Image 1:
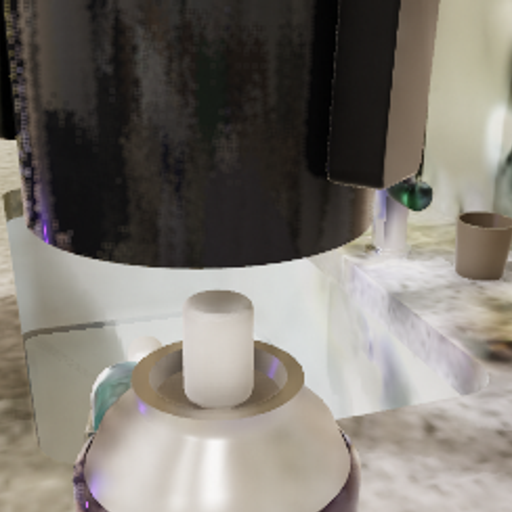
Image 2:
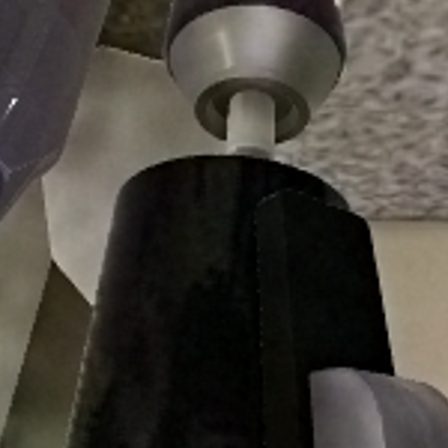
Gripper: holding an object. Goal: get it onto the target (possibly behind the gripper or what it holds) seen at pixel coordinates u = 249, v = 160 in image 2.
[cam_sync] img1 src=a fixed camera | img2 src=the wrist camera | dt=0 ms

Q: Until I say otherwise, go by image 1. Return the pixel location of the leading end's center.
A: (203, 208)
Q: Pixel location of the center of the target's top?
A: (217, 300)
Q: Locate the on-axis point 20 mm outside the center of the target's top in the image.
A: (216, 183)
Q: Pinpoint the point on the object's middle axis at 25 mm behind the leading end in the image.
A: (200, 37)
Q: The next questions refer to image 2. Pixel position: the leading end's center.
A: (232, 220)
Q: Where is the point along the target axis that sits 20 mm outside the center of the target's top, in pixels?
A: (246, 240)
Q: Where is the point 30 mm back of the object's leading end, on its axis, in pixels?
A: (223, 376)
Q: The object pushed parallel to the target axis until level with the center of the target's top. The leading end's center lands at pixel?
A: (236, 153)
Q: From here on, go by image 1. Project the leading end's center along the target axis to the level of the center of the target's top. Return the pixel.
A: (204, 309)
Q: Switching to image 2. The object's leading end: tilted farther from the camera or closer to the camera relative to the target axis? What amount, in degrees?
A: 0 deg
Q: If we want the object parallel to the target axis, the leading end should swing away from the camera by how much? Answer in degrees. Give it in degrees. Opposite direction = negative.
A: 0
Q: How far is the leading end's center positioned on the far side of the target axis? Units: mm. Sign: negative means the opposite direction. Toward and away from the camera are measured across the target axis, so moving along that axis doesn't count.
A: -2.7
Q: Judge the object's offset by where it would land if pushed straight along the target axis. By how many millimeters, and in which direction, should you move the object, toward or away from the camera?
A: 2.7 mm away from the camera
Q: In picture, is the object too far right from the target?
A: No
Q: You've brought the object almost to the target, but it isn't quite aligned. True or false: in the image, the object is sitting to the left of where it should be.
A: True
